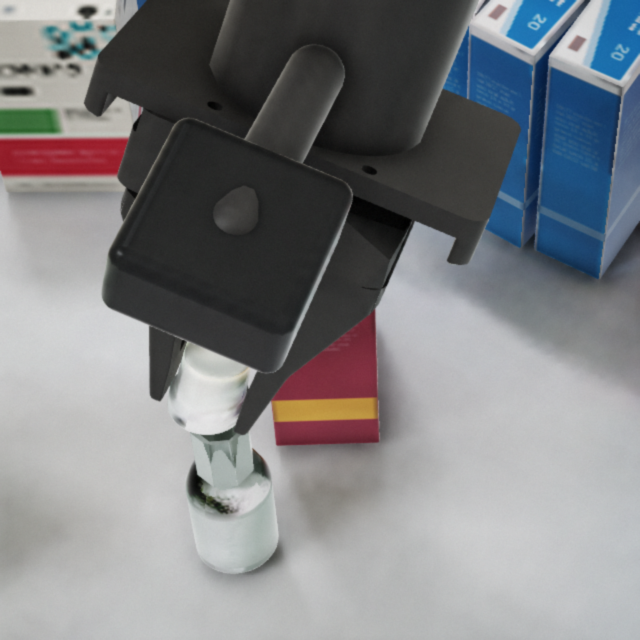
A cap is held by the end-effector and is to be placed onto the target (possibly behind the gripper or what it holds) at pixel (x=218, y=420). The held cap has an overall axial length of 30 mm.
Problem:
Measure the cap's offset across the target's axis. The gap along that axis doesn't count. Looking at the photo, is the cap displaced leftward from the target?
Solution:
Yes

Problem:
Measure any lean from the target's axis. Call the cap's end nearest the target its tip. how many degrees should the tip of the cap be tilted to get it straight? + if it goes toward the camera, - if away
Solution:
+5.6°

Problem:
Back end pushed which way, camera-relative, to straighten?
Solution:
Away from the camera.

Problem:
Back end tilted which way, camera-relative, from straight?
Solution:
Toward the camera.

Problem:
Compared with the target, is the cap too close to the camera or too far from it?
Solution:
Too far

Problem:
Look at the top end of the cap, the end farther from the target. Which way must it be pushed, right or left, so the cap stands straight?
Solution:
Left

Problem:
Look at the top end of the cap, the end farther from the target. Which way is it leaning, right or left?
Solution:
Right

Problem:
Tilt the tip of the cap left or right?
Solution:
Right
